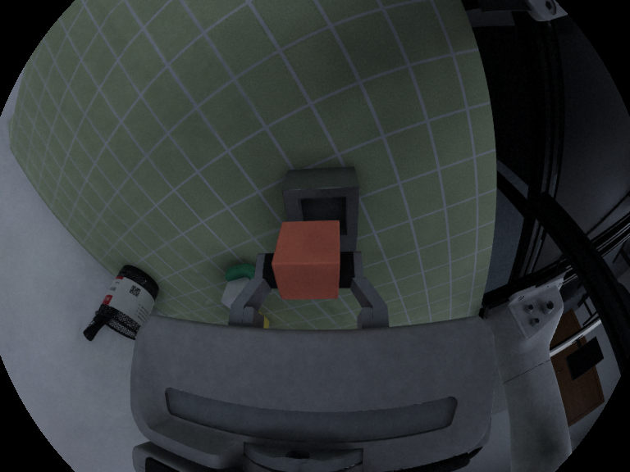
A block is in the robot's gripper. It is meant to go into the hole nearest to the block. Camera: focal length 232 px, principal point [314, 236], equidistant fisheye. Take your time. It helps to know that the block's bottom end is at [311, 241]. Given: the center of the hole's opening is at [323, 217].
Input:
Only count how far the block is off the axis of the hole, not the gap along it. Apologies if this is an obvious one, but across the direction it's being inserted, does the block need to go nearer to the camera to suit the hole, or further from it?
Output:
further

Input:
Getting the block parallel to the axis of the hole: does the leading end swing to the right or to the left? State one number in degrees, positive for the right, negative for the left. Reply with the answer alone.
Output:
-1

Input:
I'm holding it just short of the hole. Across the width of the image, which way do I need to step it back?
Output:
To the right.

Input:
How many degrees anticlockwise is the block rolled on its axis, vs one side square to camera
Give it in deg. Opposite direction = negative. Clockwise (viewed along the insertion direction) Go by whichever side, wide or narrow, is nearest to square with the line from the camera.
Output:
6
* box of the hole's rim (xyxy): [297, 196, 347, 236]
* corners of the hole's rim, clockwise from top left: [297, 198], [347, 196], [347, 234], [302, 236]
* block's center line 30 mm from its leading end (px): [309, 279]
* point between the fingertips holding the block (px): [309, 254]
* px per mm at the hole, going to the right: 1.3
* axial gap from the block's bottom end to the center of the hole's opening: 34 mm
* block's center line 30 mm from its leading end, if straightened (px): [309, 278]
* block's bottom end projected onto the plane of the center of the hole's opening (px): [313, 210]
